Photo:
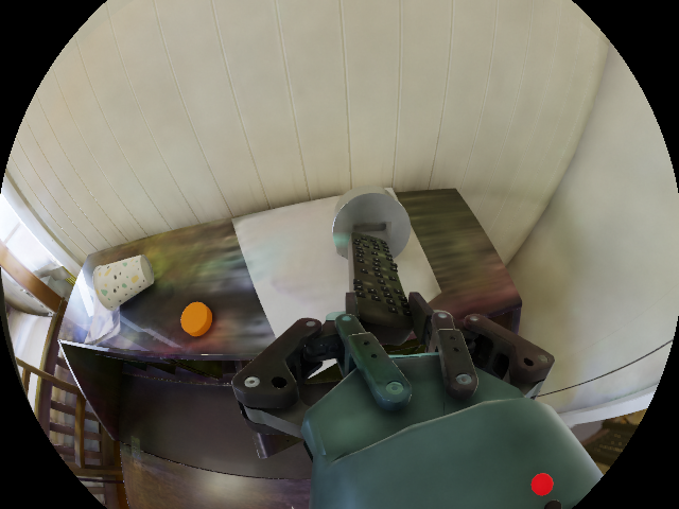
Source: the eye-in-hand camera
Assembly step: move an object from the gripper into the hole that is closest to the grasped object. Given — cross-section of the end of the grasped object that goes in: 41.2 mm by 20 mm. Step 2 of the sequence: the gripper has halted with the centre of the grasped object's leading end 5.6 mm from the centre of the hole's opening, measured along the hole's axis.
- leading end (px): [366, 241]
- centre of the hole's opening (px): [372, 232]
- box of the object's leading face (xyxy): [350, 231, 381, 251]
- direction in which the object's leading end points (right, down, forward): [0.02, -0.46, 0.89]
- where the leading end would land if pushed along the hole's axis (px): [365, 239]
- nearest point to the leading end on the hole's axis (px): [373, 234]

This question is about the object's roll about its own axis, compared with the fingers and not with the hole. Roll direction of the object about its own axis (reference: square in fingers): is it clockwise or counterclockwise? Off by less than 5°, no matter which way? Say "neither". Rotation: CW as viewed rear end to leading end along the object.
clockwise

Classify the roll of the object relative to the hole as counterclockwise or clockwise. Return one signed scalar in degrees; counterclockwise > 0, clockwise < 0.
-19

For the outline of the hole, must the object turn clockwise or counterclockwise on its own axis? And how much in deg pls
19° counterclockwise

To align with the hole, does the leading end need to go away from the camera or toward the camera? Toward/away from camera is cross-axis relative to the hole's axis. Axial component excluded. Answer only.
toward

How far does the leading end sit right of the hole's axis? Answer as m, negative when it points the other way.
-0.0102

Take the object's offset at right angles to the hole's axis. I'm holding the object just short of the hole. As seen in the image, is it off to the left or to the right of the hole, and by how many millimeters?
To the left, 10.2 mm
